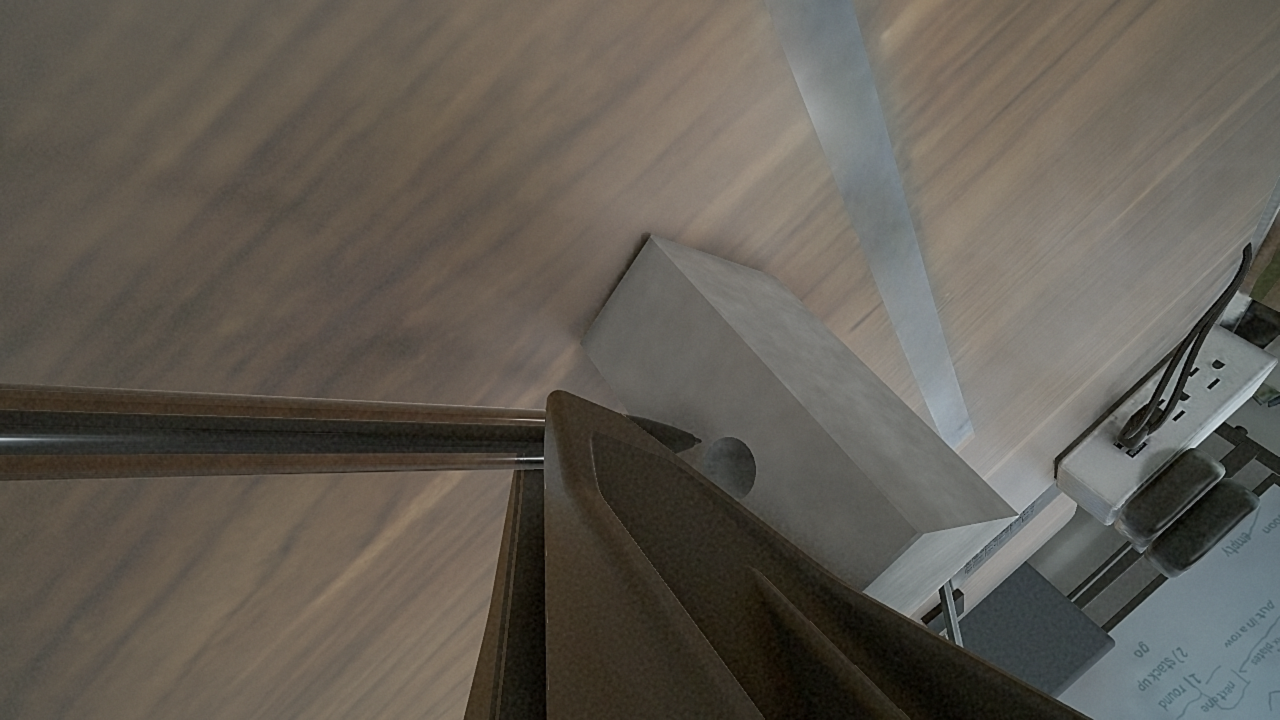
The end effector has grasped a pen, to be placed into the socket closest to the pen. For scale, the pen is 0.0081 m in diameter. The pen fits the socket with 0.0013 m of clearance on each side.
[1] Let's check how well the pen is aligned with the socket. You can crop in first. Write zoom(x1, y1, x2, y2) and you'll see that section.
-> zoom(610, 370, 800, 560)
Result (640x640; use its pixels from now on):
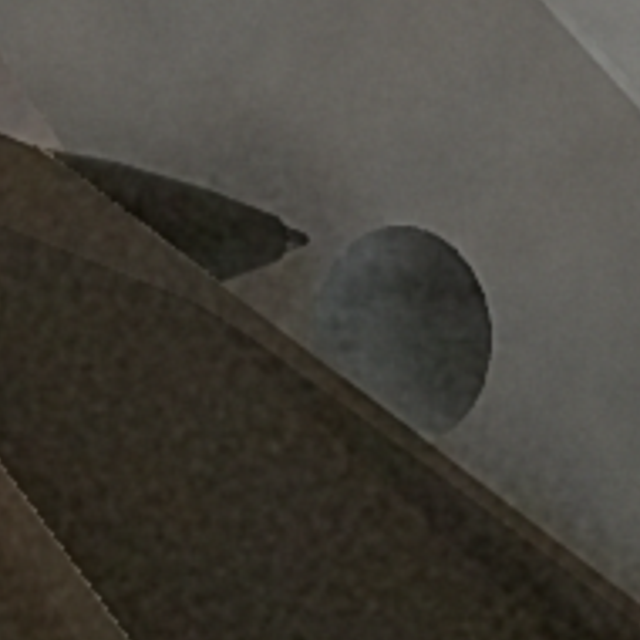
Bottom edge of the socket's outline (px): (401, 446)
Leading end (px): (304, 239)
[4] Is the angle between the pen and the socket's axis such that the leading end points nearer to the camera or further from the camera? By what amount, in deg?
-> 1° nearer
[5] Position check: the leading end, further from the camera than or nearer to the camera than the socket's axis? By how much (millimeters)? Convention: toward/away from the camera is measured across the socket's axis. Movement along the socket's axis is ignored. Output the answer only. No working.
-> 5.4 mm further
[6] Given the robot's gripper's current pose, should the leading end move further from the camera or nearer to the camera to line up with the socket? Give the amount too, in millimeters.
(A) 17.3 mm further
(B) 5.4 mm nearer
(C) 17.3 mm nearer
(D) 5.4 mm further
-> B
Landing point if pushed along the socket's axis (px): (313, 239)
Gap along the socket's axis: 0.8 mm
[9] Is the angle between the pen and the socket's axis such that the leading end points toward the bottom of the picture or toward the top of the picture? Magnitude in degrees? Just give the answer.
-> 1° up
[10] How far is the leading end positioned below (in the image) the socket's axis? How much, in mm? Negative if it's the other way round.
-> -4.7
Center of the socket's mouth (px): (400, 335)
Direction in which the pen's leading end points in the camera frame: [0.70, 0.09, 0.71]
